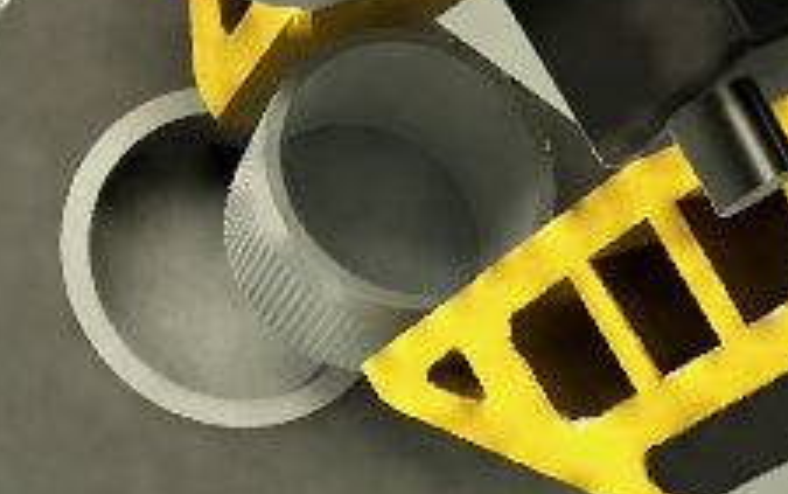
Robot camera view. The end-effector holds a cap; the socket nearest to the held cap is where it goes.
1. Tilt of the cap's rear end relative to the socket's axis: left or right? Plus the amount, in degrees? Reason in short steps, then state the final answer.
Leading end at (358, 244)
10 mm back along its center line: (384, 206)
If it were straight, that would be at (390, 221)
The difference has a component of 5.8 px left
At about 10.19 px/mm, that's 5.8 / 10.19 = 0.6 mm
Its rear end leans asin(0.6 / 10) = 3° that way, so its leading end points right
So: 3° left
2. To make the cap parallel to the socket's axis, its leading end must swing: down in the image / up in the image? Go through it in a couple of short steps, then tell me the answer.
Leading end at (358, 244)
10 mm back along its center line: (384, 206)
If it were straight, that would be at (390, 221)
The difference has a component of 14.2 px up in the image
At about 10.41 px/mm, that's 14.2 / 10.41 = 1.4 mm
Its rear end leans asin(1.4 / 10) = 8° that way, so its leading end points down in the image
So: Up
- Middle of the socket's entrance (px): (236, 255)
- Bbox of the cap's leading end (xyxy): [221, 117, 488, 375]
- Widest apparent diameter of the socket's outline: 300 px
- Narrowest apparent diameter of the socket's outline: 276 px
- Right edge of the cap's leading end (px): (488, 254)
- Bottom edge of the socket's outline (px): (233, 400)
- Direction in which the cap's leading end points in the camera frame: [-0.35, 0.24, 0.91]
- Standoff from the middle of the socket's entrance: 9.3 mm
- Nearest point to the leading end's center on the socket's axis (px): (260, 235)
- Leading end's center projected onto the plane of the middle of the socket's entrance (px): (330, 263)
